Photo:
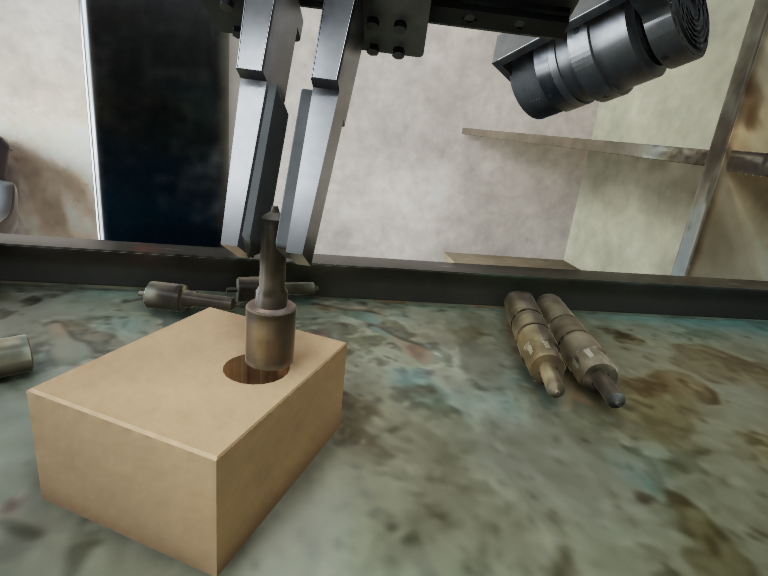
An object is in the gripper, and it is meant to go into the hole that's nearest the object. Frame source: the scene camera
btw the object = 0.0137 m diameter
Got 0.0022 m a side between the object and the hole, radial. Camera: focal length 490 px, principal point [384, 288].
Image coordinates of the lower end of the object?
[269, 359]
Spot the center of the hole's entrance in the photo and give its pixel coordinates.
[256, 367]
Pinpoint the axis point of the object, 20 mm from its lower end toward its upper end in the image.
[271, 295]
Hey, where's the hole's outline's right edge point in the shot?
[289, 367]
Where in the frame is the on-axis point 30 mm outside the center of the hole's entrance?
[259, 265]
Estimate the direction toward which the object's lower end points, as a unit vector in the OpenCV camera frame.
[-0.11, 0.94, 0.33]
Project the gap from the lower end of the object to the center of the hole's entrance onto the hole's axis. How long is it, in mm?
0.3 mm
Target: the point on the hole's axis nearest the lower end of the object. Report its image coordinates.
[256, 366]
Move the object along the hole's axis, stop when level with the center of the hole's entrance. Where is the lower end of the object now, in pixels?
[269, 360]
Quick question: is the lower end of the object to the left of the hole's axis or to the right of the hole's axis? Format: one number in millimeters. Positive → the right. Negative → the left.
3.5
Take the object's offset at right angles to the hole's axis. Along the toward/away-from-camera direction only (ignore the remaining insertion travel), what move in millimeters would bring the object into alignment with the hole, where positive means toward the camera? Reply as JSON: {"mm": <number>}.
{"mm": 4.2}
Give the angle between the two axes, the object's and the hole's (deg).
1
